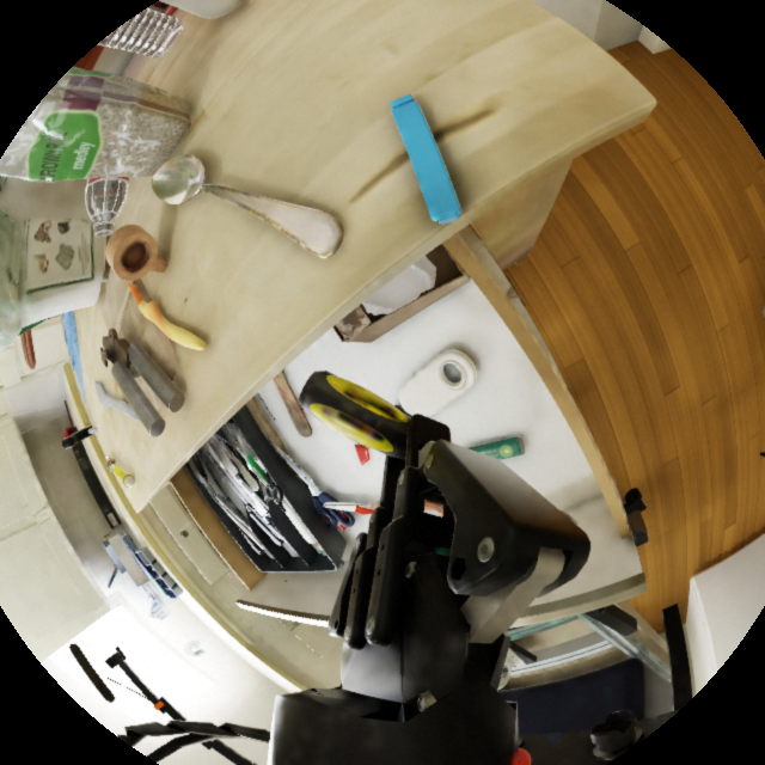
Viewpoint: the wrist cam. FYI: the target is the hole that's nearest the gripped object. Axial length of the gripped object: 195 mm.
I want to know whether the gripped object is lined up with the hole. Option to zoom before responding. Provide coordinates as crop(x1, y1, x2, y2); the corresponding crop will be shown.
crop(40, 180, 460, 600)
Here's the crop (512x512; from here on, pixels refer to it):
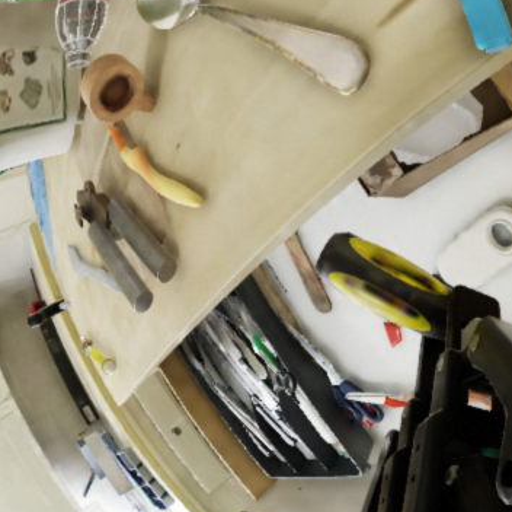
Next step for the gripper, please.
Tilt the gripped object's tail end 10.2° toward the bottom of the picture and 9.2° to the near side, pivoting on its leading end. Move the gripped object 15.1 mm toward the bottom of the picture and 15.6 mm to the near side. Then push it straight in.
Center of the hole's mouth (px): (117, 94)
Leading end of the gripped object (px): (324, 250)
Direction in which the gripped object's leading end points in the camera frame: [-0.88, -0.48, -0.02]
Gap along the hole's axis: 180.0 mm
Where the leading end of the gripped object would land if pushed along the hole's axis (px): (145, 90)
